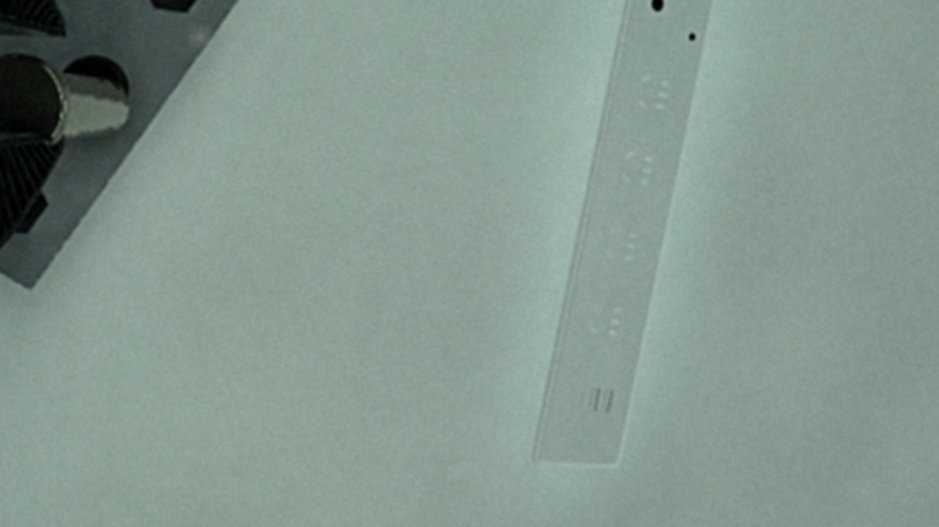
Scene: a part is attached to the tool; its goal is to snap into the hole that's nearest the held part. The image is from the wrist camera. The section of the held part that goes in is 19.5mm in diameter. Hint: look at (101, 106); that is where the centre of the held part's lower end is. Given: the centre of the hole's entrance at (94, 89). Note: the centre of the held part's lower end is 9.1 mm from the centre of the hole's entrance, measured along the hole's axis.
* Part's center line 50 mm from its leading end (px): (38, 106)
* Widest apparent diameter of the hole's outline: 71 px
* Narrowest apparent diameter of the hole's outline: 67 px
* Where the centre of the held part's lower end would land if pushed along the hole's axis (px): (99, 106)

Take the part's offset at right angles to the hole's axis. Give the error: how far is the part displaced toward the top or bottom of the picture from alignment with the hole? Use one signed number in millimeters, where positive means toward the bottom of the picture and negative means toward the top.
+5.9 mm

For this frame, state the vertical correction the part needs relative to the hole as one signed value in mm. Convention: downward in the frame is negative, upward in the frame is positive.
+5.9 mm

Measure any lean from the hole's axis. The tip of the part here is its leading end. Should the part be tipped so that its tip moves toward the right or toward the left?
Its tip should move toward the left.

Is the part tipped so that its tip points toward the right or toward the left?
Its tip points toward the right.
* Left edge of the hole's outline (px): (58, 89)
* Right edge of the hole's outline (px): (129, 89)
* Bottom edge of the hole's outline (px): (95, 123)
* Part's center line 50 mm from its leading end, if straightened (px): (116, 109)
